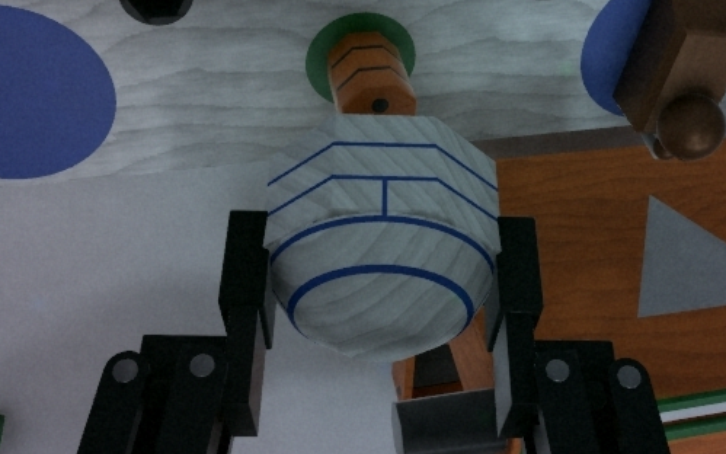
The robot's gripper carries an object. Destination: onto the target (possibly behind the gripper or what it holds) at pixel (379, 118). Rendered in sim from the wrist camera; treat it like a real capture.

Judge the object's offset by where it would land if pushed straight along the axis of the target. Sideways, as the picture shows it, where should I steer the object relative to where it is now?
Further right
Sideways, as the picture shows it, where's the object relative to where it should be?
Too far left
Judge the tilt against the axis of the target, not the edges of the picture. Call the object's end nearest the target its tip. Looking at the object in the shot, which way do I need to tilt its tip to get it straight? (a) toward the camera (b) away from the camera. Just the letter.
b
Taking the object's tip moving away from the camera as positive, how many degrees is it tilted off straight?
-10°
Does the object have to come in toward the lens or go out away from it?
out
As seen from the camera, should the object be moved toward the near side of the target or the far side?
far
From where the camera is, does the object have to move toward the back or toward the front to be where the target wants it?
back
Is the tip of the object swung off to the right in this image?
Yes.
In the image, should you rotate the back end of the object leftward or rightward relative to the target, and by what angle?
Rightward, 13°
